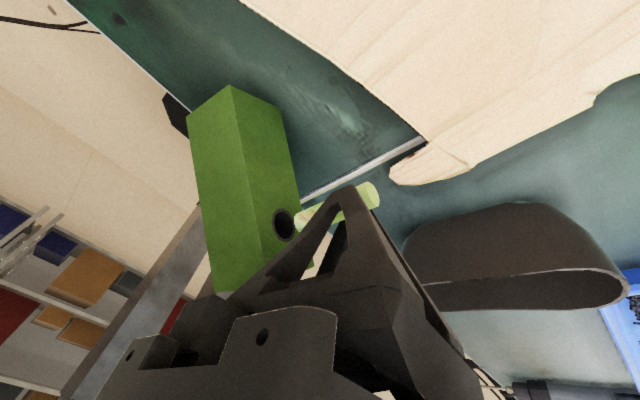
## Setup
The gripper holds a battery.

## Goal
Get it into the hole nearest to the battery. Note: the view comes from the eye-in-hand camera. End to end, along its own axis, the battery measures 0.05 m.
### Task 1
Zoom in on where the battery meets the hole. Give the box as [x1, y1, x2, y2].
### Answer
[240, 190, 340, 290]
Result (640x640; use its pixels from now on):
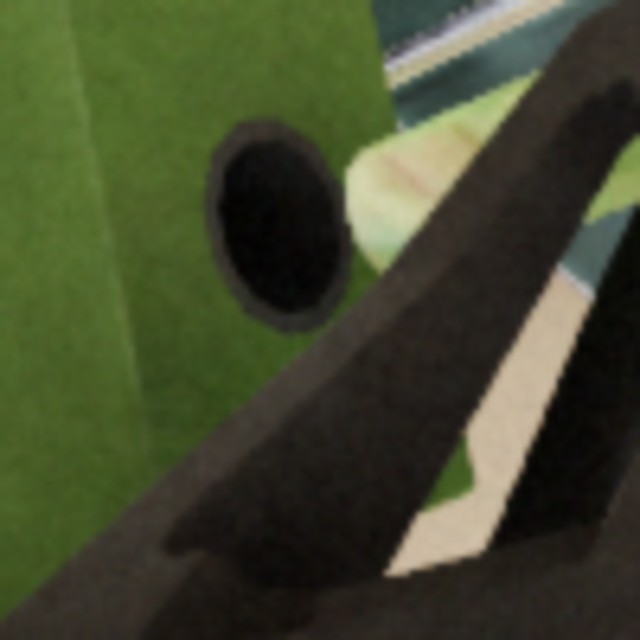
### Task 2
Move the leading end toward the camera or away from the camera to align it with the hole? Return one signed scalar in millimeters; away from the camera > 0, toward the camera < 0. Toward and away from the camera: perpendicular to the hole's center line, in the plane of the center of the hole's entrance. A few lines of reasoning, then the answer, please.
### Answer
Leading end at (385, 221), hole at (282, 224)
Gap along the axis ≈ 7.3 mm
Pushed straight in, it lands at (326, 237)
Its miss has a component of 39.8 px away from the camera
Scale that way ≈ 6.63 px/mm
Offset = 39.8 / 6.63 = 6.0 mm
Answer: -6.0
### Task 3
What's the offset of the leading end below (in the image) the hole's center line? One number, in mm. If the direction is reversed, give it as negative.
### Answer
2.3
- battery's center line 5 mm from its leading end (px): (426, 204)
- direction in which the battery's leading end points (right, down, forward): [-0.80, 0.37, 0.48]
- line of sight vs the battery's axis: 55°
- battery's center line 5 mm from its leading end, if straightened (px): (427, 209)
